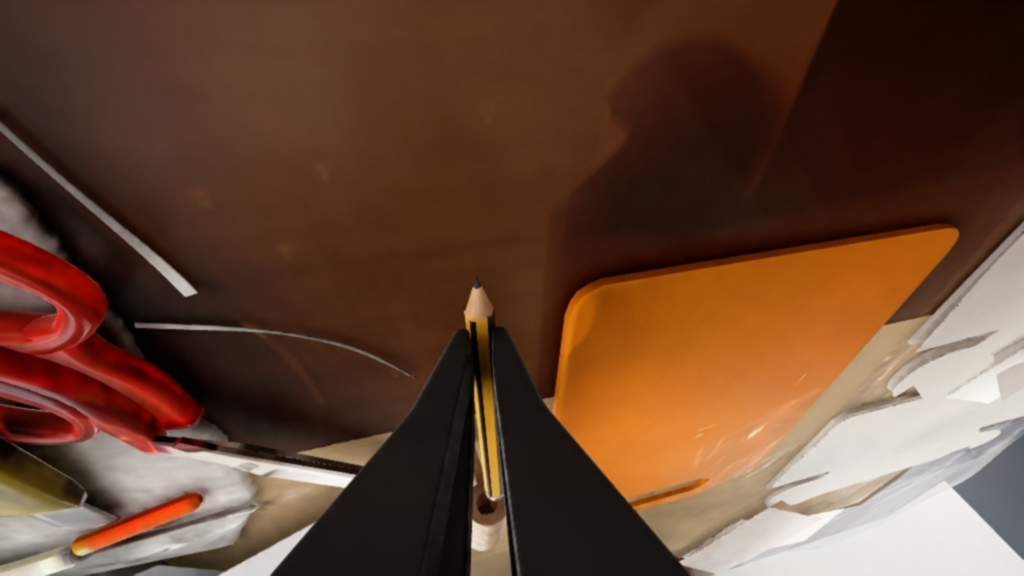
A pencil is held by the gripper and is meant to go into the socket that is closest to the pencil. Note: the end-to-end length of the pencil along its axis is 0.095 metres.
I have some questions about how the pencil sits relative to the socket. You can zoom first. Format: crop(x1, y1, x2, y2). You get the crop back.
crop(440, 430, 540, 530)
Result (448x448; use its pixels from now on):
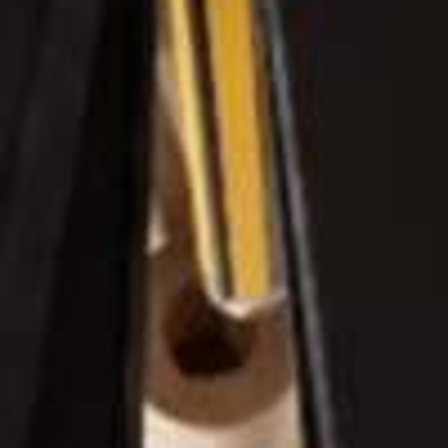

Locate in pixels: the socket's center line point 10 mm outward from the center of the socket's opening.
(220, 270)

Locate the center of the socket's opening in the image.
(210, 326)

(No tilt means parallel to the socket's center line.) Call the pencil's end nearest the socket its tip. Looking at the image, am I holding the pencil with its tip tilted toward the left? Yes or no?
No

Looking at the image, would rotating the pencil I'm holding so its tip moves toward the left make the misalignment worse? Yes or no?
No

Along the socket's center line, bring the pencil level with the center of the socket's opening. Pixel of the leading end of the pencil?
(237, 330)

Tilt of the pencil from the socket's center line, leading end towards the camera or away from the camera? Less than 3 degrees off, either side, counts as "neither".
neither

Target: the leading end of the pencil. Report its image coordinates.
(247, 283)

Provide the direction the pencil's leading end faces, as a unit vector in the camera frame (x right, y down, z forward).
[0.02, 0.78, 0.62]
